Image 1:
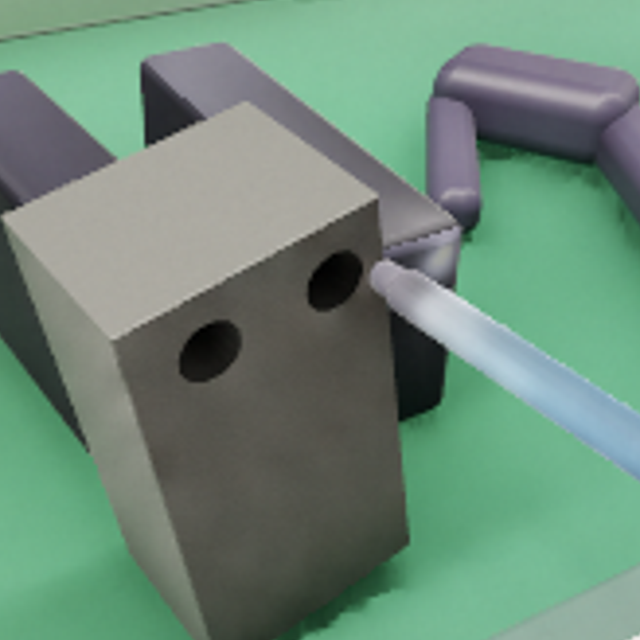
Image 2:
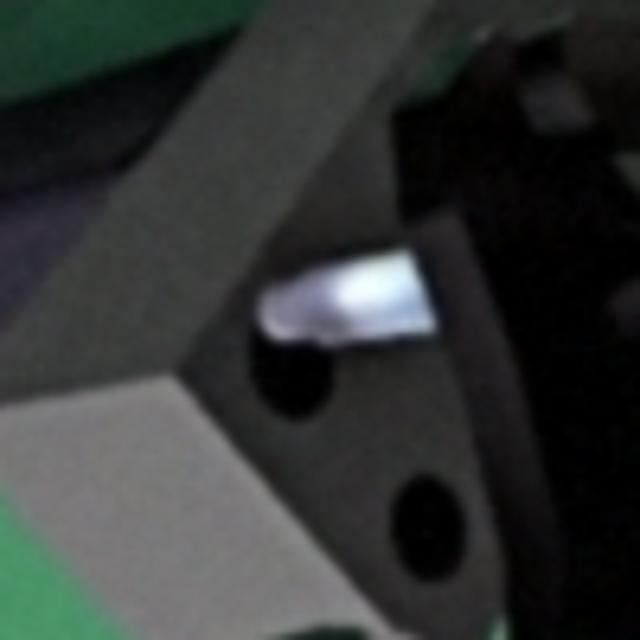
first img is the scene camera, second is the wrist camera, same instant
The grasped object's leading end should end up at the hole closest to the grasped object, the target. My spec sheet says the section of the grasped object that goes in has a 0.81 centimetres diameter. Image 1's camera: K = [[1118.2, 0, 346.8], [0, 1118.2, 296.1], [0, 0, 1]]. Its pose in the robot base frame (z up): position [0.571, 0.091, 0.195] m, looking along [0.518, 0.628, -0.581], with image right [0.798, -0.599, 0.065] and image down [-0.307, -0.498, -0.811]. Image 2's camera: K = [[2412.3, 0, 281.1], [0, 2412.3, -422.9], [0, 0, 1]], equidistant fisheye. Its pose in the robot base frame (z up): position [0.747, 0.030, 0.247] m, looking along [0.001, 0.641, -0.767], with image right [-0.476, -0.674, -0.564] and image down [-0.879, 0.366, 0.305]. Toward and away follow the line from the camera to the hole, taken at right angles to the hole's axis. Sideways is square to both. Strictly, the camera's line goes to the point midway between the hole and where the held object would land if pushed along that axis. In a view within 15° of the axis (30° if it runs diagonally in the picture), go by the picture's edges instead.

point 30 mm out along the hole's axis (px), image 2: [498, 319]
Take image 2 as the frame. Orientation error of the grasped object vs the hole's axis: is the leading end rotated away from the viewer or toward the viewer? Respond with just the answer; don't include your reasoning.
away
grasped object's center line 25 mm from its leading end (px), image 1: [475, 337]
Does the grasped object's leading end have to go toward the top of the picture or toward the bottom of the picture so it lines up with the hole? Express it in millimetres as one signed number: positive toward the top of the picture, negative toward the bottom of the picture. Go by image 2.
-6
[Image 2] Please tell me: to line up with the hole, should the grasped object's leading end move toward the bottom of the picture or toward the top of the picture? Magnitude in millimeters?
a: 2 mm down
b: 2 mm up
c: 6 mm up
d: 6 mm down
d
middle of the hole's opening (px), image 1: [335, 281]
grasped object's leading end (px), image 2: [280, 311]
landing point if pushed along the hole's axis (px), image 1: [366, 262]
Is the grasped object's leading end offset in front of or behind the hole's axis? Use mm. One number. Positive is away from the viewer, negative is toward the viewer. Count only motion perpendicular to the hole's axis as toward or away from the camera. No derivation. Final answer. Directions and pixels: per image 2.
-4
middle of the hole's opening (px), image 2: [292, 364]
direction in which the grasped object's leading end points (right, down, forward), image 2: [-0.62, 0.32, 0.71]
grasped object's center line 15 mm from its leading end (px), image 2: [374, 297]
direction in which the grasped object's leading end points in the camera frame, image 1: [-0.59, -0.42, 0.69]
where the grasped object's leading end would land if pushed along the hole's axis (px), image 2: [252, 317]
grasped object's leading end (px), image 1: [381, 274]
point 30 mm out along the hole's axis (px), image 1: [444, 372]
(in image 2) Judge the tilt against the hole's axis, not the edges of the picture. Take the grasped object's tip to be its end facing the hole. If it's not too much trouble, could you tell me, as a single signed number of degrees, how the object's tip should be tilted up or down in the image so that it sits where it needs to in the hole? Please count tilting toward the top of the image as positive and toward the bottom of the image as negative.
-3°
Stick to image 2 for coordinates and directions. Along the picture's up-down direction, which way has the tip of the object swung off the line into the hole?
Upward
